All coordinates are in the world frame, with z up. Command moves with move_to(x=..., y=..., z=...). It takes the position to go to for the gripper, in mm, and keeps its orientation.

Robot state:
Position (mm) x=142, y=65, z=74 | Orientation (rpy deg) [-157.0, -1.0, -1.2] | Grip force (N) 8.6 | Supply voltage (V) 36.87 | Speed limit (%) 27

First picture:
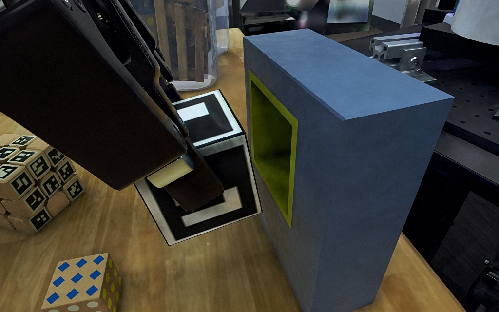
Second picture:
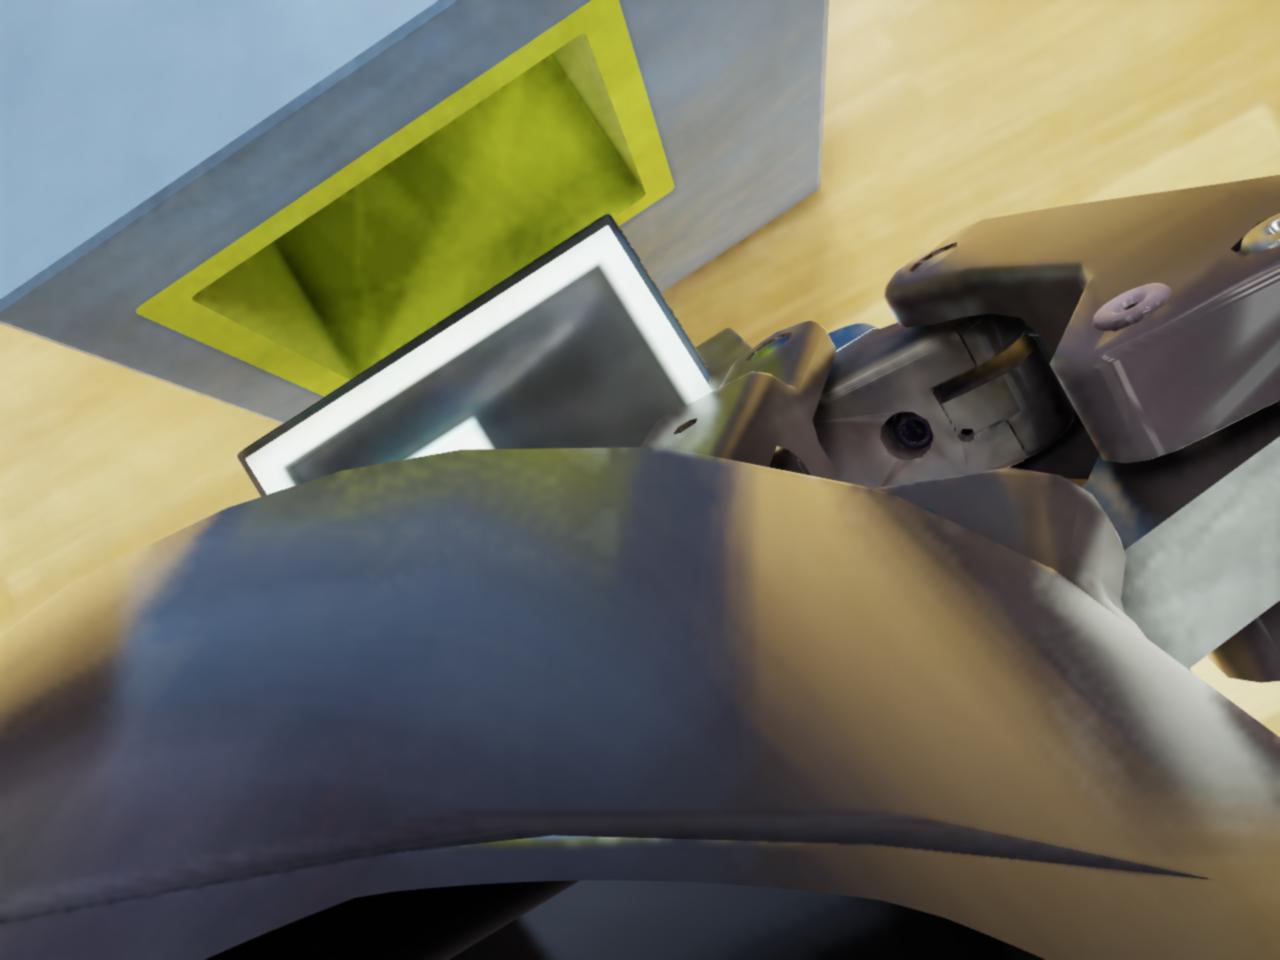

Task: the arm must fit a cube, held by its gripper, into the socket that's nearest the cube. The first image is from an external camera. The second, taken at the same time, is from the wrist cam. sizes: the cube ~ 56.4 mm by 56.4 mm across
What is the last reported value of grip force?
8.6 N

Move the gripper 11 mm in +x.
move_to(x=153, y=65, z=74)
